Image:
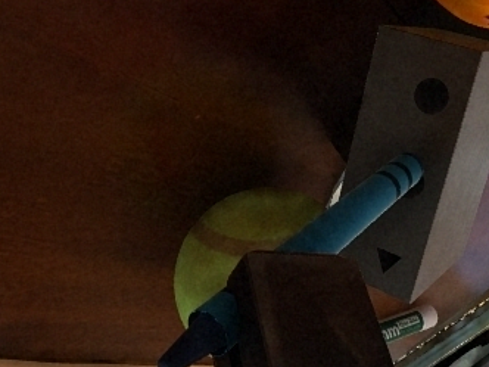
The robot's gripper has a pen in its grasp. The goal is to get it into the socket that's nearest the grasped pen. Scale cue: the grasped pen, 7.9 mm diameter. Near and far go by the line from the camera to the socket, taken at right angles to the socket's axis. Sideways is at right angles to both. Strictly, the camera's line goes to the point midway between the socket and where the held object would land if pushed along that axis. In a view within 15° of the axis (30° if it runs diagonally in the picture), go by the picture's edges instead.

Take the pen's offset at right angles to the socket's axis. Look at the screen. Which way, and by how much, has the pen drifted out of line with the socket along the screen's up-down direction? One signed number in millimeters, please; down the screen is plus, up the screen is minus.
-3.1 mm
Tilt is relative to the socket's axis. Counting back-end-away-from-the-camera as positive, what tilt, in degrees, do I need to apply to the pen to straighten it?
-7 degrees
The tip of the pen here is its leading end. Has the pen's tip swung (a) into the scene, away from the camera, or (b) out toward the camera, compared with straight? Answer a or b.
b
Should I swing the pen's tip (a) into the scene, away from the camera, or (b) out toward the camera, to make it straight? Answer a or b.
a
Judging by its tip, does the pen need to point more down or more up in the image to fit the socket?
down
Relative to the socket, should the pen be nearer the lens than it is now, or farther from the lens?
Farther
